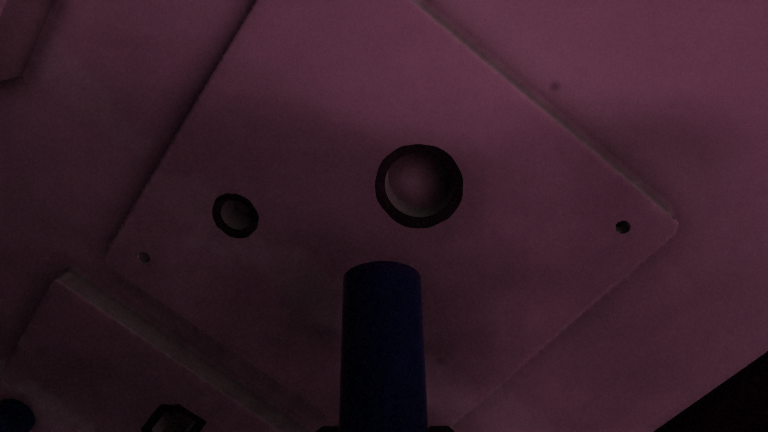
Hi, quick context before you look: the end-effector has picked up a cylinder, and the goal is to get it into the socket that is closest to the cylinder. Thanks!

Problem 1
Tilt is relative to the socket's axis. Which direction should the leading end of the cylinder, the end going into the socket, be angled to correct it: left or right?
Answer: right
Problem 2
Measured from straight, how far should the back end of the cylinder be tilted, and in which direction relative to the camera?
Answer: 35°, toward the camera
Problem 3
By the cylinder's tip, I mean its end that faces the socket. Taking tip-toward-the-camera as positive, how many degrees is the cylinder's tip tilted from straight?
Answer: 35 degrees
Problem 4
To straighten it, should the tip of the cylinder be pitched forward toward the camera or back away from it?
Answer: The tip should be pitched back away from the camera.
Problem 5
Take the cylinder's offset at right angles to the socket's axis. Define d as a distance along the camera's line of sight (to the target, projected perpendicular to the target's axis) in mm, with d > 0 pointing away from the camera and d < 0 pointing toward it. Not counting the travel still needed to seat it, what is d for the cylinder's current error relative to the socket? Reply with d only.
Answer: 10.4
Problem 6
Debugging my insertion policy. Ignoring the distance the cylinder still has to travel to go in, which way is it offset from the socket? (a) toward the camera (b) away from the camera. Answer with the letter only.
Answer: b
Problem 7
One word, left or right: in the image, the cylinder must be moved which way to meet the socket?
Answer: right
